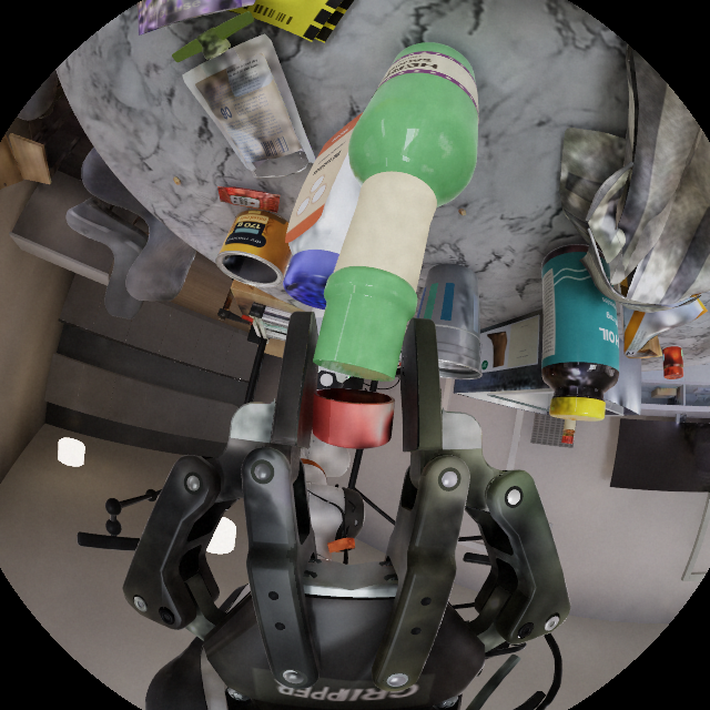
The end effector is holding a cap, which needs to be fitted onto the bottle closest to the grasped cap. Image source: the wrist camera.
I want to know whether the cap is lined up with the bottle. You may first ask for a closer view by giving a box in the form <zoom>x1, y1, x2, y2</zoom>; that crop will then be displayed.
<zoom>240, 310, 410, 480</zoom>
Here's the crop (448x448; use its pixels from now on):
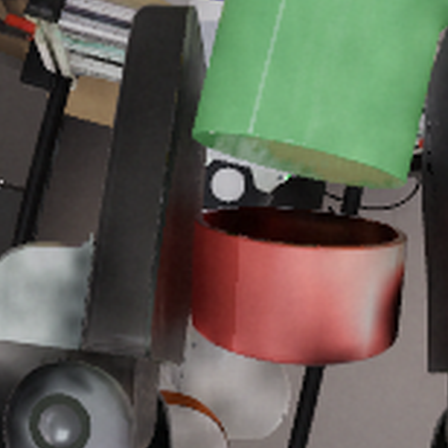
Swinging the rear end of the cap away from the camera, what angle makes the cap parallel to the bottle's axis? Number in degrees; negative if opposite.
-13
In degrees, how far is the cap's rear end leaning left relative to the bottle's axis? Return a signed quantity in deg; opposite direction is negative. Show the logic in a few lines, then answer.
Leading end at (301, 224)
10 mm back along its center line: (293, 308)
If it were straight, that would be at (282, 310)
The difference has a component of 10.8 px right
At about 8.71 px/mm, that's 10.8 / 8.71 = 1.2 mm
Its rear end leans asin(1.2 / 10) = 7° that way, so its leading end points left
So: -7
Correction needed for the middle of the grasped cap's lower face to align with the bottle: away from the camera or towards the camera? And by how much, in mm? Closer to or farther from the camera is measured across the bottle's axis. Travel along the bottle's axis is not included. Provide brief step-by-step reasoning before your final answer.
Leading end at (301, 224), bottle at (297, 163)
Gap along the axis ≈ 5.0 mm
Pushed straight on, it lands at (310, 182)
Its miss has a component of 15.3 px away from the camera
Scale that way ≈ 1.12 px/mm
Offset = 15.3 / 1.12 = 13.7 mm
So: 13.7 mm towards
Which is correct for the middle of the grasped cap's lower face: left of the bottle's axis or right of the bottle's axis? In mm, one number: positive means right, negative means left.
1.8
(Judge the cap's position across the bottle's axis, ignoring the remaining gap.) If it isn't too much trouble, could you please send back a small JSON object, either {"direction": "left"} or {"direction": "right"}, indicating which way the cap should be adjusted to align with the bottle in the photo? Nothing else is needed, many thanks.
{"direction": "left"}
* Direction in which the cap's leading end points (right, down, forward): [0.09, -1.00, -0.04]
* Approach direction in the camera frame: [0.21, -0.96, 0.19]
